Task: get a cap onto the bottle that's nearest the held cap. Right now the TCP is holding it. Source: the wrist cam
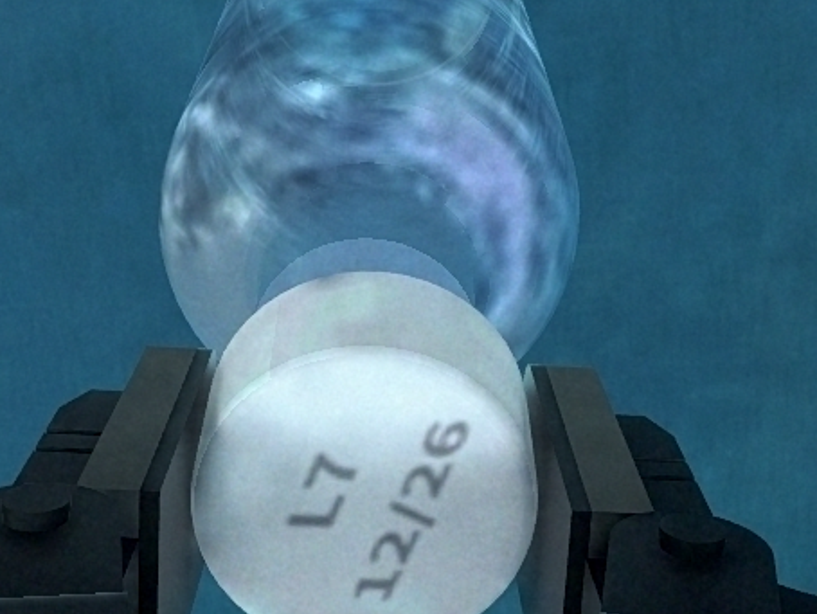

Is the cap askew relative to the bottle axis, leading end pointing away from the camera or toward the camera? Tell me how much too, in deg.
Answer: Away, 1 degree
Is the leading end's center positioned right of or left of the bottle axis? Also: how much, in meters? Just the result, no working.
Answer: Right, 0.0004 m
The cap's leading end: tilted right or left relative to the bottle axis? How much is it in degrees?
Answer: 0 degrees
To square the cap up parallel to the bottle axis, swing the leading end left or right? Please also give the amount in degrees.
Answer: 0 degrees
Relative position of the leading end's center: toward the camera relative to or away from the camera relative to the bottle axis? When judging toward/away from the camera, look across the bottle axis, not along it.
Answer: Toward
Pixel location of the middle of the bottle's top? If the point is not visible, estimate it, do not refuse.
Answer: (365, 344)
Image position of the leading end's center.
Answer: (368, 417)
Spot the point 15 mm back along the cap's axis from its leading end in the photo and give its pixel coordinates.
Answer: (366, 494)
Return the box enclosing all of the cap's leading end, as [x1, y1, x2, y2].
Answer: [208, 269, 527, 555]
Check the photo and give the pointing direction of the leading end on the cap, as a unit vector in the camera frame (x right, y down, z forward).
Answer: [-0.02, -0.32, 0.95]
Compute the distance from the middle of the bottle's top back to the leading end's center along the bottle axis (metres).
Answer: 0.0205 m
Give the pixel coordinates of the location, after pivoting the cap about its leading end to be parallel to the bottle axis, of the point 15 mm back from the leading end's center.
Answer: (367, 497)
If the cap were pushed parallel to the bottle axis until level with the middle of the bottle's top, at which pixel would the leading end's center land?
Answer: (368, 329)
